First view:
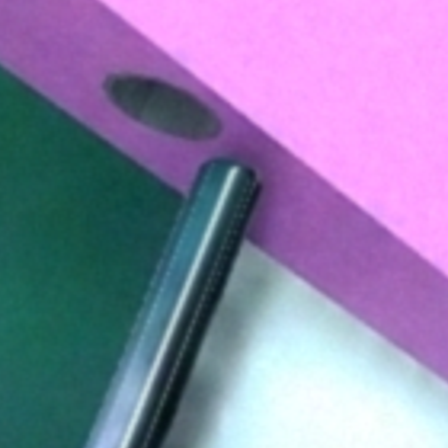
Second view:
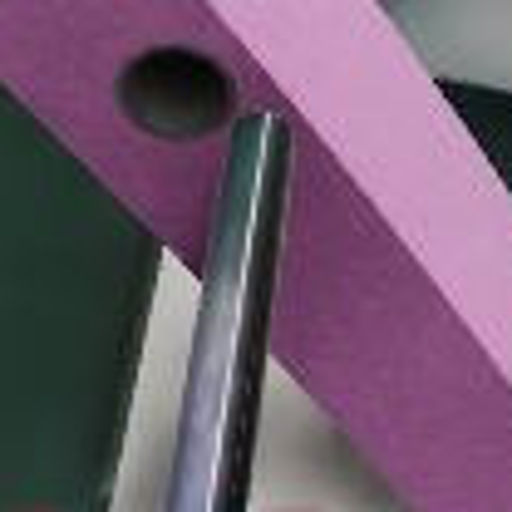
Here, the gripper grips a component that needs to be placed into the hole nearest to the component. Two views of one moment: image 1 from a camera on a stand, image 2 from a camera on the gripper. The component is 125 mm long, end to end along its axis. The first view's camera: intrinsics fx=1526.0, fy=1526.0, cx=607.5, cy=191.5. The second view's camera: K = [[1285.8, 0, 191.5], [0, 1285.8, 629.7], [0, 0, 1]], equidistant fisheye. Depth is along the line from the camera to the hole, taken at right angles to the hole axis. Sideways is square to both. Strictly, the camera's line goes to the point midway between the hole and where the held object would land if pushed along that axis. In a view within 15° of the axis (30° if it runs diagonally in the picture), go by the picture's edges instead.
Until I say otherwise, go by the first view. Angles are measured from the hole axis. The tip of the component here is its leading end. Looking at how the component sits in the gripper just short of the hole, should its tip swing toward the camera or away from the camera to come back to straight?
Its tip should swing 9° away from the camera.

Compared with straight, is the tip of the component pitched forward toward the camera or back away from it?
The tip is pitched forward toward the camera.

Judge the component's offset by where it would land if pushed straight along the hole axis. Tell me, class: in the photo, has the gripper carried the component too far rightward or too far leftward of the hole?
It has carried it too far rightward.
